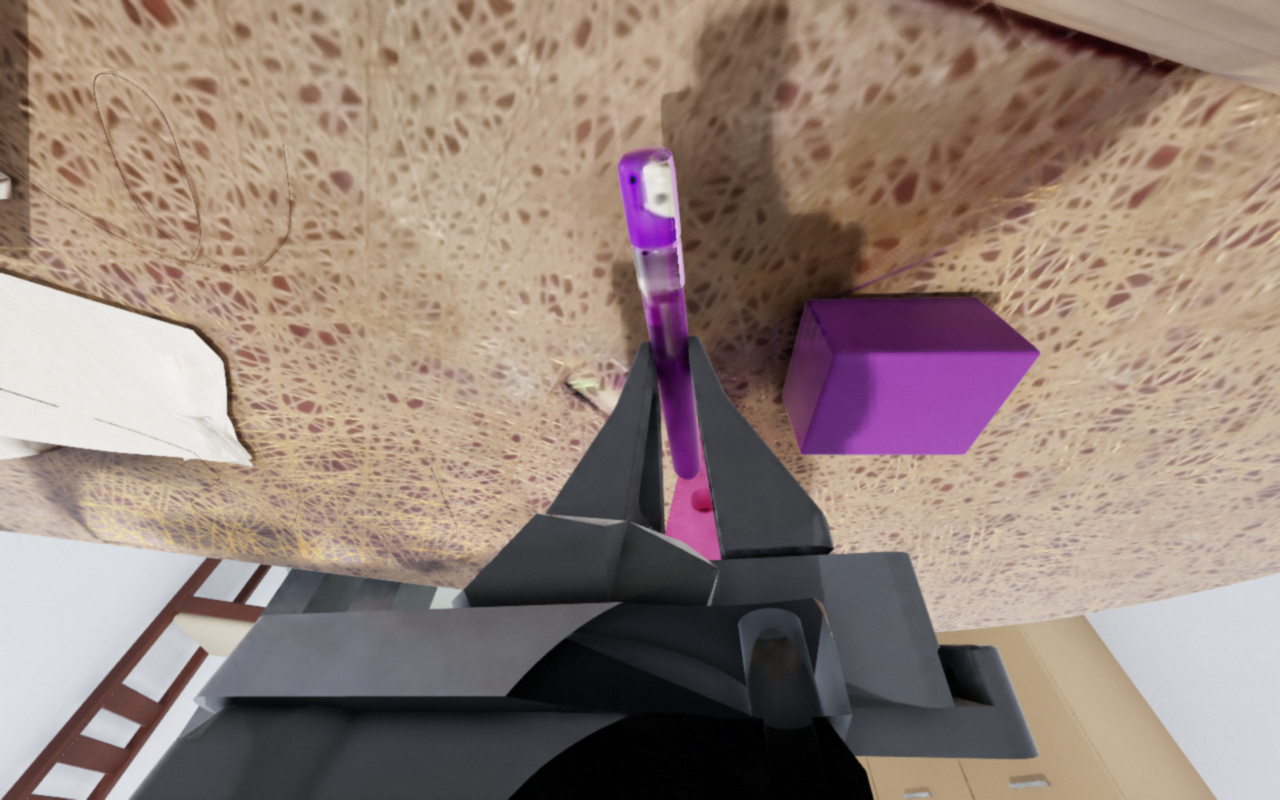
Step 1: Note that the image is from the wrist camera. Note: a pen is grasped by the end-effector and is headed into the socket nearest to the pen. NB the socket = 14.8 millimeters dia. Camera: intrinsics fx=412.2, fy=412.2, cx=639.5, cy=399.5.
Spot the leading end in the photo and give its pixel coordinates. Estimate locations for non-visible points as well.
(687, 469)
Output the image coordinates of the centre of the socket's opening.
(704, 500)
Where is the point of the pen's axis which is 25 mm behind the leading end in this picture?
(683, 436)
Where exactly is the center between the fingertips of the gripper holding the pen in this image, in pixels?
(671, 349)
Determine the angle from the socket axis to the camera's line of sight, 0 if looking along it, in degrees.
34.0
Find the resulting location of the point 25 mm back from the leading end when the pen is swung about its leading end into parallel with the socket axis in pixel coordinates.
(682, 433)
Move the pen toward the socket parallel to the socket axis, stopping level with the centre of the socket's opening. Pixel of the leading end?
(692, 507)
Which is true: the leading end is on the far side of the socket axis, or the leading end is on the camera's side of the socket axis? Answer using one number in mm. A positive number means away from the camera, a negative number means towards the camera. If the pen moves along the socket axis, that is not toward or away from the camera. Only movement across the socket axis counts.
-3.5
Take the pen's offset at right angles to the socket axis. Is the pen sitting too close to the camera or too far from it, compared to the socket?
Too close
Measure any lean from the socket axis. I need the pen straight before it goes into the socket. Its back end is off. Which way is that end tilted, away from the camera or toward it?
Toward the camera.
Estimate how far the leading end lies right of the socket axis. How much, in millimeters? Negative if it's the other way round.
-6.3
